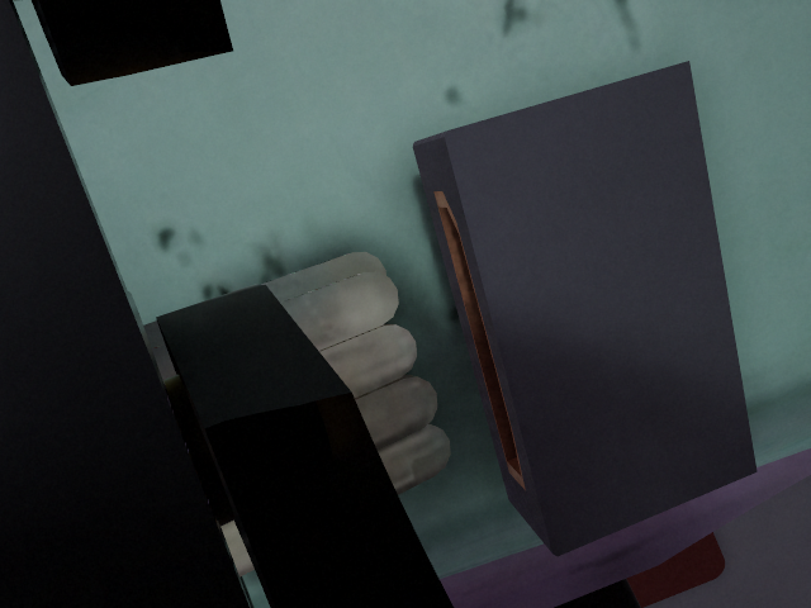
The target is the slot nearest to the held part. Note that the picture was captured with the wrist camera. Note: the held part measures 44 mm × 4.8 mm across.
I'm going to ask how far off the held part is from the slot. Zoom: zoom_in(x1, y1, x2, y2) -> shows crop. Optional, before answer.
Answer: zoom_in(260, 60, 690, 490)
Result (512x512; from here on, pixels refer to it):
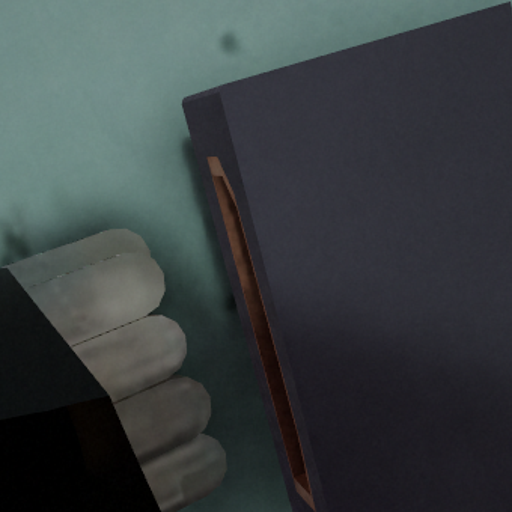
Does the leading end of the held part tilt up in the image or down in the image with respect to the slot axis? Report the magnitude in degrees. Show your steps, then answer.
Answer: Leading end at (189, 352)
10 mm back along its center line: (132, 376)
If it were straight, that would be at (129, 373)
The difference has a component of 4.4 px down in the image
At about 6.53 px/mm, that's 4.4 / 6.53 = 0.7 mm
Its tail end leans asin(0.7 / 10) = 4° that way, so its leading end points up in the image
Answer: 4 degrees up
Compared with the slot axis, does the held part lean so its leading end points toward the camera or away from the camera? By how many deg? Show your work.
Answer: If it were straight, the held part would be seen about 81° from end-on
It's seen about 70° from end-on
Its tail end leans 81 - 70 = 11° toward the camera, so its leading end points away from the camera
Answer: 11 degrees away
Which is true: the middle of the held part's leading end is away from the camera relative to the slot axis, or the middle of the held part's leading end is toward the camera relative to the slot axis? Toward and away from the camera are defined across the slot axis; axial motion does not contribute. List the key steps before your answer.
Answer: Leading end at (189, 352), slot at (264, 340)
Gap along the axis ≈ 8.1 mm
Pushed straight in, it lands at (236, 335)
Its miss has a component of 24.8 px away from the camera
Scale that way ≈ 1.61 px/mm
Offset = 24.8 / 1.61 = 15.4 mm
Answer: away
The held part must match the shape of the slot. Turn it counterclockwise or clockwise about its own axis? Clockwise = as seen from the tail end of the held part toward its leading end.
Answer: clockwise
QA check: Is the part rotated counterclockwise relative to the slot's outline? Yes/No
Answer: Yes
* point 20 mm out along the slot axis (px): (127, 388)
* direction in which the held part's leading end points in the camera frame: [0.87, -0.34, 0.36]
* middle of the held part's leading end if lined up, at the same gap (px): (210, 359)
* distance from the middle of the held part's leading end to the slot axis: 15.5 mm
